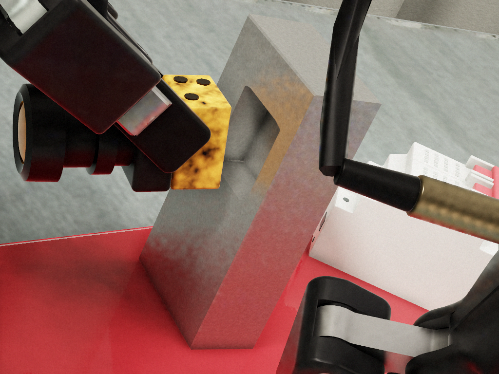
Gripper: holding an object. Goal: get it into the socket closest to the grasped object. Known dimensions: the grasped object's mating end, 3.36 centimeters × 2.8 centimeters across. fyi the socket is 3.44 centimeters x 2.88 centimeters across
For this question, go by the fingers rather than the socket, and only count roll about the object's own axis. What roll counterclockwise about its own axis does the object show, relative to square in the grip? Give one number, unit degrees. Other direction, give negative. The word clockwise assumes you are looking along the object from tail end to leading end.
0
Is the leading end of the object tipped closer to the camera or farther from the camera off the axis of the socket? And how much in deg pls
15° closer
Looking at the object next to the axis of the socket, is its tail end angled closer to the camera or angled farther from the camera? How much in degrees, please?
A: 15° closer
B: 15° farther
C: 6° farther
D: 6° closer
B
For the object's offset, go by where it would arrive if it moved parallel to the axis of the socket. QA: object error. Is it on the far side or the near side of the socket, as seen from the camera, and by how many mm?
Far side, 5.3 mm
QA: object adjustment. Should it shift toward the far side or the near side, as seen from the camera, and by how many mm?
Near side, 5.3 mm
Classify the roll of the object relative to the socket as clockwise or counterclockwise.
Counterclockwise
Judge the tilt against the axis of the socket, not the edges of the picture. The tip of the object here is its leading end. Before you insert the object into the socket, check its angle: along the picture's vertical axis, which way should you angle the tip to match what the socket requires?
Down
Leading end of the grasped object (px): [215, 131]
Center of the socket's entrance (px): [244, 144]
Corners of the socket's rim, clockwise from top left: [246, 82], [281, 128], [243, 205], [211, 158]
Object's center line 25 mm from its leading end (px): [148, 131]
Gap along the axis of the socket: 9.9 mm
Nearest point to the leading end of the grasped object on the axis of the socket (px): [222, 141]
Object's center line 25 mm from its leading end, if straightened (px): [155, 125]
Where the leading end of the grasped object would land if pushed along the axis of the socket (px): [237, 134]
